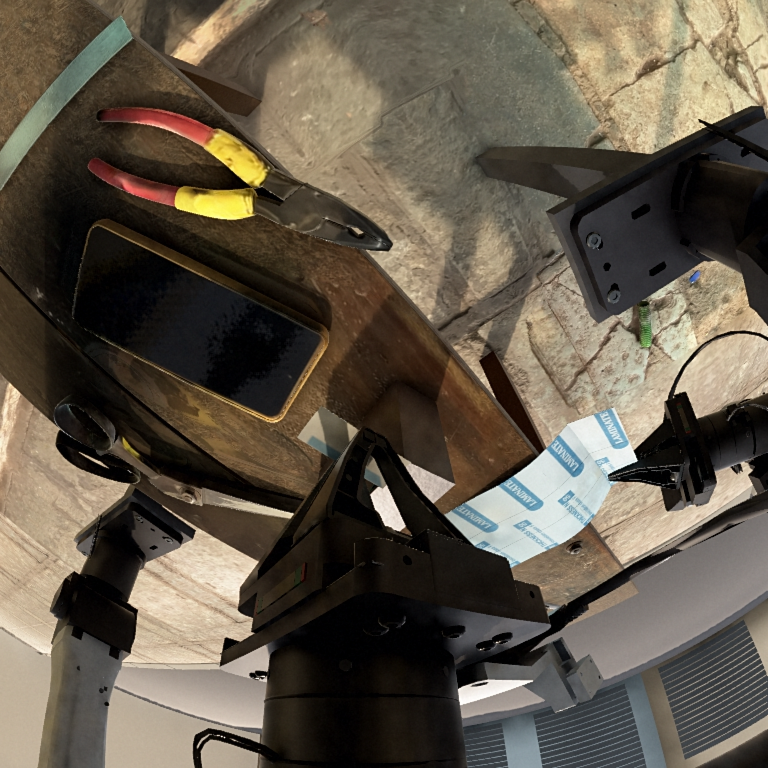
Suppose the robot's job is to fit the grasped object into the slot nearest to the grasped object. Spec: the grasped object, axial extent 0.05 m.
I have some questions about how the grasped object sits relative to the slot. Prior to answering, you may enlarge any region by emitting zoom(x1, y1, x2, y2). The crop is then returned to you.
zoom(270, 360, 460, 550)
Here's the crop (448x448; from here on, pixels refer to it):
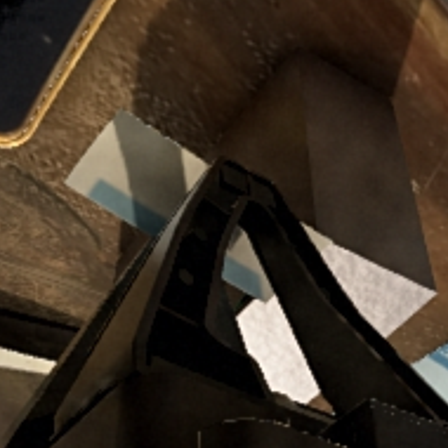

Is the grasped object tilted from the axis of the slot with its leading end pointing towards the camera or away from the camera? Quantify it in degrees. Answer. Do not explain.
5° towards

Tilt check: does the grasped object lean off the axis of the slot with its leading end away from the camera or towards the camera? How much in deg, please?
5° towards

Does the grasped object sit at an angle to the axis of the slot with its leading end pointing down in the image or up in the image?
Down

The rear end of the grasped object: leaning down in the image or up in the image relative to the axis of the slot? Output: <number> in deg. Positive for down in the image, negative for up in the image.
-6

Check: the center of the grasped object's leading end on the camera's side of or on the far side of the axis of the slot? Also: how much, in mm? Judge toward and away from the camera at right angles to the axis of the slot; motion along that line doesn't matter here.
15.7 mm to the camera's side

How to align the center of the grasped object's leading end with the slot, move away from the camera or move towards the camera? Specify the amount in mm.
15.7 mm away

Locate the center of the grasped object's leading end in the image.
(298, 271)

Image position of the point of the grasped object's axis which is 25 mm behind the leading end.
(198, 211)

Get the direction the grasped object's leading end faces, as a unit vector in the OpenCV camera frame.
[0.80, 0.55, 0.24]

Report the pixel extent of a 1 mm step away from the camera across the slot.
1.9

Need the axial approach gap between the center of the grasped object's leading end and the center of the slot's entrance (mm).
1.0

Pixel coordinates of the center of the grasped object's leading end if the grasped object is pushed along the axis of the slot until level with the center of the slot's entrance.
(302, 273)

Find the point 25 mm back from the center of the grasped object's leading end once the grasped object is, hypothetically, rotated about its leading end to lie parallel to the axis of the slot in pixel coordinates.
(196, 223)
